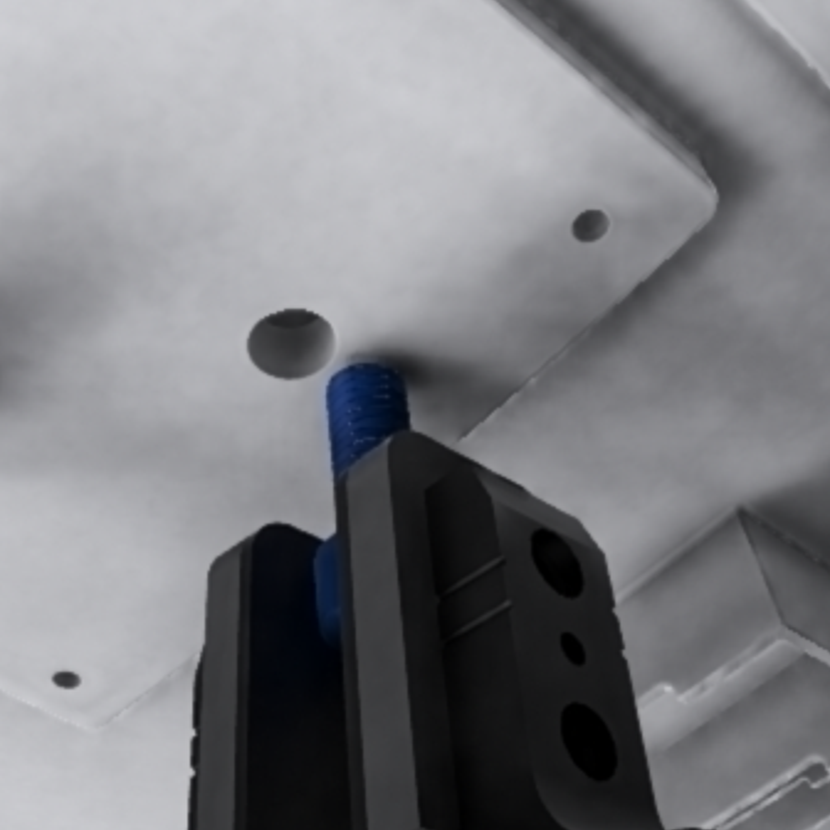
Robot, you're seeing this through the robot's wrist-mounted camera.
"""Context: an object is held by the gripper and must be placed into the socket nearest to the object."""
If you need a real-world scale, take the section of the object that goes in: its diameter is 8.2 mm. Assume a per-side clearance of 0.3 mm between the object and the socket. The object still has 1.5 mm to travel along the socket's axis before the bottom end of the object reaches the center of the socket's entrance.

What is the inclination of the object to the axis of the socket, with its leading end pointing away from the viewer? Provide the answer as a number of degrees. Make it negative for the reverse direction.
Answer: -11
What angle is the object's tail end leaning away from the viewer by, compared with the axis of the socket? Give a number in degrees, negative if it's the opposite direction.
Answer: 11
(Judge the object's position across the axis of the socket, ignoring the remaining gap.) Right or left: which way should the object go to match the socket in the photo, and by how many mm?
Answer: Left, 7 mm
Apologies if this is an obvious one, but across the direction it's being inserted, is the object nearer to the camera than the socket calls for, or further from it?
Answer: further
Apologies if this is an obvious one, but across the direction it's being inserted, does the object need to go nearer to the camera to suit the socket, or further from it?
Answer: nearer
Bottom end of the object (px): (365, 386)
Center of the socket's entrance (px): (292, 345)
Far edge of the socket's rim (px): (296, 379)
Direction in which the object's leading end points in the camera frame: [-0.07, -0.64, 0.77]
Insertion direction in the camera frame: [-0.07, -0.48, 0.88]
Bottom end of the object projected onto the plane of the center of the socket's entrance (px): (364, 376)
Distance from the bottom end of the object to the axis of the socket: 9 mm
